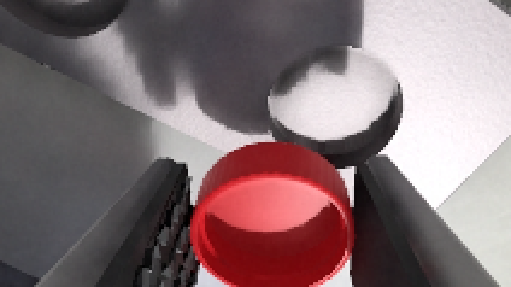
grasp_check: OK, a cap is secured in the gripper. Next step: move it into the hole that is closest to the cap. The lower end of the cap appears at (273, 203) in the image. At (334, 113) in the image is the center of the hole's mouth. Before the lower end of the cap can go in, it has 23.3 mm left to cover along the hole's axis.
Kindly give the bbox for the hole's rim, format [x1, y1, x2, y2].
[266, 46, 403, 169]

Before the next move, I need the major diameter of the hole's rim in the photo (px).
137 px

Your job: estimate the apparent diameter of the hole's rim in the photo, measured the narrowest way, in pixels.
122 px

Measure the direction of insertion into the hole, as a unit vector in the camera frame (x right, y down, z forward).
[0.03, -0.62, 0.78]

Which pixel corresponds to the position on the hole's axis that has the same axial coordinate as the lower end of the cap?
(342, 169)

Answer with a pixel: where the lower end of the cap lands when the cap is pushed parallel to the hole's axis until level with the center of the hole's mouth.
(277, 144)

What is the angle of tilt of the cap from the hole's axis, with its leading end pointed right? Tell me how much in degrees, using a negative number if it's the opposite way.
-1

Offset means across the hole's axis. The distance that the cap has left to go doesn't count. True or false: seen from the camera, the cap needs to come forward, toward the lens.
True

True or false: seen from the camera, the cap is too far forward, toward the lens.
False
